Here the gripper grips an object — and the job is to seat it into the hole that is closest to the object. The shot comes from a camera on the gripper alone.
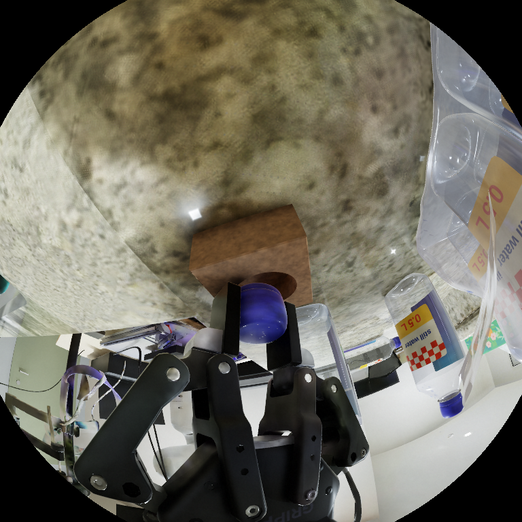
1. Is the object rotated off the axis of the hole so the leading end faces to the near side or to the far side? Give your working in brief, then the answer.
Leading end at (255, 298)
20 mm back along its center line: (258, 329)
If it were straight, that would be at (260, 331)
The difference has a component of 2.1 px to the near side
At about 0.68 px/mm, that's 2.1 / 0.68 = 3.1 mm
Its tail end leans asin(3.1 / 20) = 9° that way, so its leading end points to the far side
Final answer: far side
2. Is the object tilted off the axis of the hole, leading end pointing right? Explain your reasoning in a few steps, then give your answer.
Leading end at (255, 298)
20 mm back along its center line: (258, 329)
If it were straight, that would be at (260, 331)
The difference has a component of 1.8 px left
At about 1.94 px/mm, that's 1.8 / 1.94 = 0.9 mm
Its tail end leans asin(0.9 / 20) = 3° that way, so its leading end points right
Final answer: yes
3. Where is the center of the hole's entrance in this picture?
(266, 290)
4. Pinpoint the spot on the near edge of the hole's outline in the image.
(264, 272)
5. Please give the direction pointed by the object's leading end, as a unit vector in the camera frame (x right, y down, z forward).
[-0.08, -0.65, 0.76]
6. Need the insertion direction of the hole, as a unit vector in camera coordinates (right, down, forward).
[-0.14, -0.75, 0.64]
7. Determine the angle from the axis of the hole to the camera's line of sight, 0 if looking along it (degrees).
59
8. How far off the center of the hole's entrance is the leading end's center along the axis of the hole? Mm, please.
4.3 mm
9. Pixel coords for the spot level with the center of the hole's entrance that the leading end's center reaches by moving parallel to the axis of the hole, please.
(254, 292)
